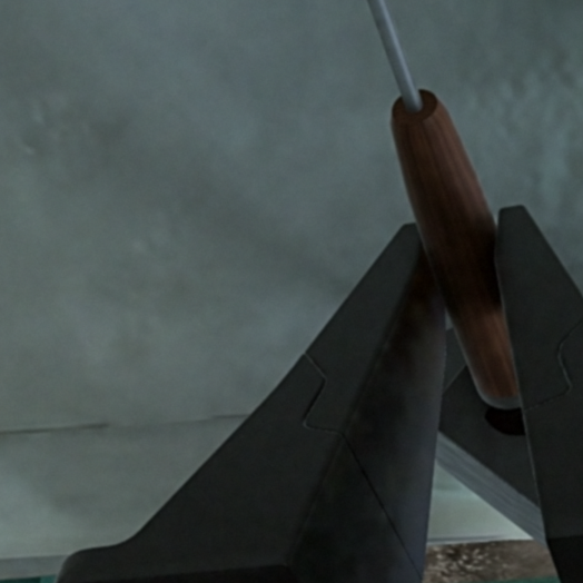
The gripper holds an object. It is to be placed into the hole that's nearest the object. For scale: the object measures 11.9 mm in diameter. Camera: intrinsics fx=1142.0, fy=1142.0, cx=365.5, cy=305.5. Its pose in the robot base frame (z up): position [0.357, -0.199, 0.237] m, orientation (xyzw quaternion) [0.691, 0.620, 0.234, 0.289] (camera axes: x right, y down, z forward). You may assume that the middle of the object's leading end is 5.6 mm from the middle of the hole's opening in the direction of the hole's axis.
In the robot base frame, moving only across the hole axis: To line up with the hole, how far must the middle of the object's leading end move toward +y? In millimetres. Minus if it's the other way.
0.5

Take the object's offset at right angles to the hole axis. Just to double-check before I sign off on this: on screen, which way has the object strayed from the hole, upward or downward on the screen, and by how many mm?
Upward, 1.5 mm

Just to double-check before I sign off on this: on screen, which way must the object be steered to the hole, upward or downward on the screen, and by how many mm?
Downward, 1.5 mm

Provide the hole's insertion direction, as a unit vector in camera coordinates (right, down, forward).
[0.12, 0.31, 0.94]

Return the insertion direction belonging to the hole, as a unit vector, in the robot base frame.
[0.88, 0.00, -0.47]

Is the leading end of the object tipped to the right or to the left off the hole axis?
Right

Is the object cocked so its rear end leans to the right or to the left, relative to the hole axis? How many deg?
9° left

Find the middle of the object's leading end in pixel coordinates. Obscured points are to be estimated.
(512, 384)

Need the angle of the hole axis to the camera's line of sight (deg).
14

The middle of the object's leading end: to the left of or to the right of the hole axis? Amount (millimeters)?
0.5 mm left

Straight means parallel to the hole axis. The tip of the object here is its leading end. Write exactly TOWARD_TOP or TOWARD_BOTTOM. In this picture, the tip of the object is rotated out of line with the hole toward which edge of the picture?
TOWARD_BOTTOM

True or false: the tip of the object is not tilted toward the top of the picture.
True

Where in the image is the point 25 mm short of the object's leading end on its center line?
(484, 304)

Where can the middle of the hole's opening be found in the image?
(515, 400)

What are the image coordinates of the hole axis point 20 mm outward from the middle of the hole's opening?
(515, 371)

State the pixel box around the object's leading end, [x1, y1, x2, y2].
[480, 356, 544, 413]

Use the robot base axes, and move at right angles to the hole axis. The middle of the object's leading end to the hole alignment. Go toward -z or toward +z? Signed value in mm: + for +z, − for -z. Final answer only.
1.3

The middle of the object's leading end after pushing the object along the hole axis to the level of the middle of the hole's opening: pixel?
(512, 392)

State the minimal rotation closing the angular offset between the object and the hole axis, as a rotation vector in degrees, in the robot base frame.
[-4, 17, -8]

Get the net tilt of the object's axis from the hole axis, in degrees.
19
